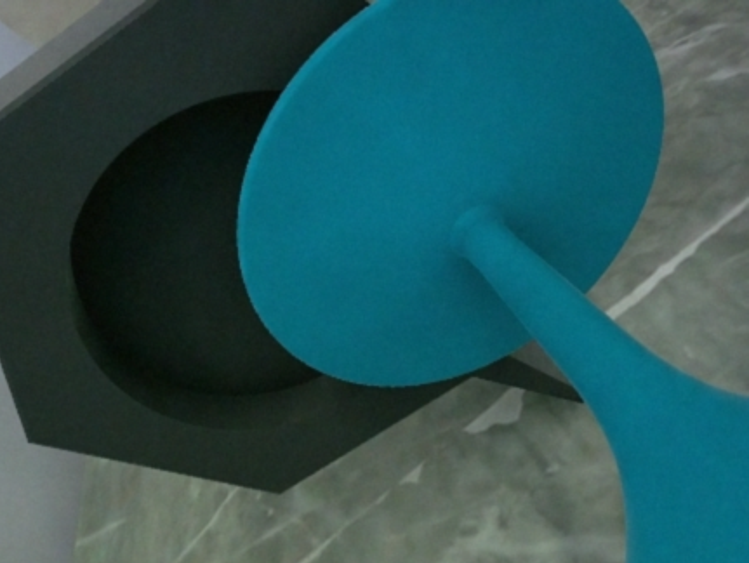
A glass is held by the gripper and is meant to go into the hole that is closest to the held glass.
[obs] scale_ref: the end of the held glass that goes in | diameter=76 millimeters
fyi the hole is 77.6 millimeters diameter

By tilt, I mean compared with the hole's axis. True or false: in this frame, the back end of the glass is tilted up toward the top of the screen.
False

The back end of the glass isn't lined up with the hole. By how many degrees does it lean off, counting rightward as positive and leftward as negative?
+3.2°

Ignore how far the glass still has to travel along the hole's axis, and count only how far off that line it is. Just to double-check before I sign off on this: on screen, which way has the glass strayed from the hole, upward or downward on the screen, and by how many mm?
Upward, 22 mm

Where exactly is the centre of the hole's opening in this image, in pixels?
(267, 285)

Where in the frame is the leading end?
(454, 210)

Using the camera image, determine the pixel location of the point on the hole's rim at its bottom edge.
(272, 427)

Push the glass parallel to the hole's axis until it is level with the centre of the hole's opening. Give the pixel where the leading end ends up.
(413, 169)
